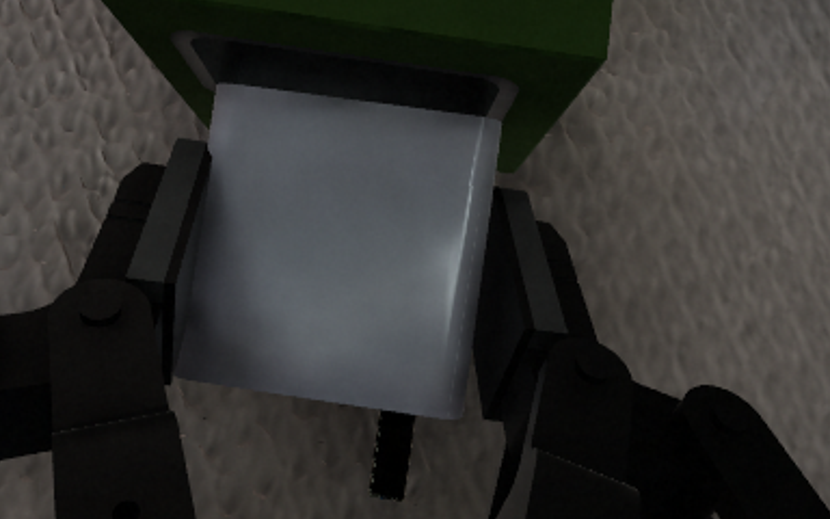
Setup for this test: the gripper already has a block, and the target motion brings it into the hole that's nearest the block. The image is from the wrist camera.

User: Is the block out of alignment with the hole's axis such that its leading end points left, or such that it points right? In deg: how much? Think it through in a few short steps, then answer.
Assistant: Leading end at [362, 112]
50 mm back along its center line: [323, 386]
If it were straight, that would be at [316, 392]
The difference has a component of 6.7 px right
At about 5.73 px/mm, that's 6.7 / 5.73 = 1.2 mm
Its rear end leans asin(1.2 / 50) = 1° that way, so its leading end points left
=> 1° left
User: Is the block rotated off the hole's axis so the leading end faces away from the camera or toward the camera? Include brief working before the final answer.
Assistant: If it were straight, the block would be seen about 73° from end-on
It's seen about 82° from end-on
Its rear end leans 82 - 73 = 9° away from the camera, so its leading end points toward the camera
=> toward
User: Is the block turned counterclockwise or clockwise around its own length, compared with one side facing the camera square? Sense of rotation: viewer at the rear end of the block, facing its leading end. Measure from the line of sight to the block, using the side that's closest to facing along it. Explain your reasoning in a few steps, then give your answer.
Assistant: Across its leading end, its midline runs from [230, 95] to [497, 130]
Square to the camera, that would run from [227, 92] to [495, 132]
So it's rolled about 6° counterclockwise
=> counterclockwise
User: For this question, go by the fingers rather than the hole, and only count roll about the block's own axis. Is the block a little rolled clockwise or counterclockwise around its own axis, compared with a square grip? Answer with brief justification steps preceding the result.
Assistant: Across its leading end, its midline runs from [230, 95] to [497, 130]
Square in the fingers, that would run from [226, 90] to [492, 133]
So it's rolled about 11° counterclockwise
=> counterclockwise
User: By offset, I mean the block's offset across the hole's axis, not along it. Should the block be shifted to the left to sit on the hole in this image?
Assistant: Yes
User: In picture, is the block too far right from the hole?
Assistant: Yes
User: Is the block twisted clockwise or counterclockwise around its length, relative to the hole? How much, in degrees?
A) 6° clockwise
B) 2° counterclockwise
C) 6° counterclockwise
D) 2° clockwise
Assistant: B
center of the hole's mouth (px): [347, 87]
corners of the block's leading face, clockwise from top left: [210, 80], [504, 119], [490, 139], [247, 107]
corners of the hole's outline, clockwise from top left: [183, 33], [503, 81], [479, 131], [222, 93]
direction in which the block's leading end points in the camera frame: [0.14, -0.99, 0.05]
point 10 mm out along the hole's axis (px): [338, 140]
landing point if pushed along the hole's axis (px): [366, 91]
